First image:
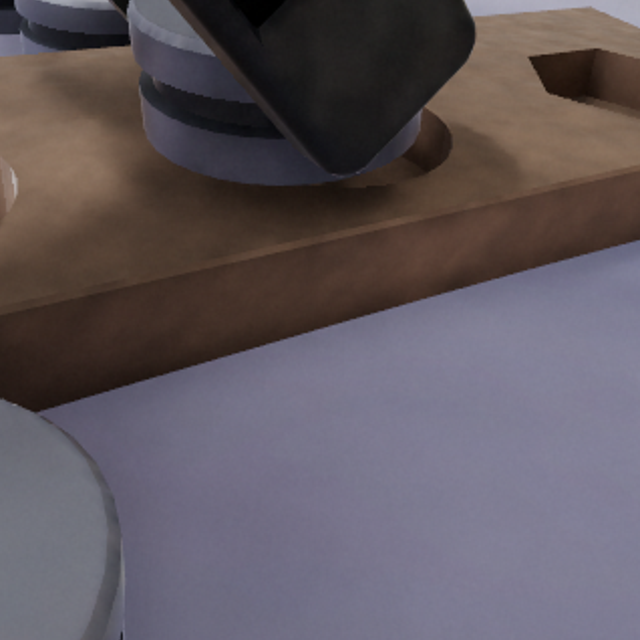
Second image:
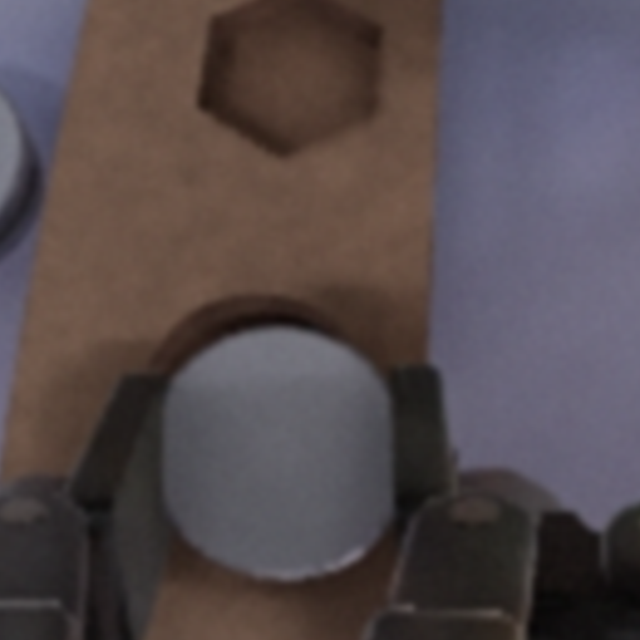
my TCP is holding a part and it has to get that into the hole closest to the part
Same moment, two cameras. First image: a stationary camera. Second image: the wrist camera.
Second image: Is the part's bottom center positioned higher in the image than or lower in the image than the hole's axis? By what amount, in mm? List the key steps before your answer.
Bottom at [289, 462], hole at [255, 402]
Gap along the axis ≈ 4.4 mm
Pushed straight in, it lands at [291, 468]
Its miss has a component of 64.3 px down in the image
Scale that way ≈ 6.49 px/mm
Offset = 64.3 / 6.49 = 9.9 mm
So: lower, 9.9 mm
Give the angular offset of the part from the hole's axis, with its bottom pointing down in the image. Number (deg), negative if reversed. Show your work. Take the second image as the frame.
Bottom at [289, 462]
10 mm back along its center line: [282, 455]
If it were straight, that would be at [282, 449]
The difference has a component of 5.2 px down in the image
At about 7.11 px/mm, that's 5.2 / 7.11 = 0.7 mm
Its top leans asin(0.7 / 10) = 4° that way, so its bottom points up in the image
So: -4
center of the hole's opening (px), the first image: [326, 126]
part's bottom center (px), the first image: [284, 123]
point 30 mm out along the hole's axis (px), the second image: [228, 347]
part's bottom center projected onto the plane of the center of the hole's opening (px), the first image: [282, 155]
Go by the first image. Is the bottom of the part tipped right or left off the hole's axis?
right
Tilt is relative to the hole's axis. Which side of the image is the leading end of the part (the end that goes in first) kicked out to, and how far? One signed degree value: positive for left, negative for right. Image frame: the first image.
-4°
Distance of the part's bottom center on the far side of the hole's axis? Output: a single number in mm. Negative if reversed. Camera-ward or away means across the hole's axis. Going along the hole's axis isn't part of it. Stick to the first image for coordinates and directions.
-10.0
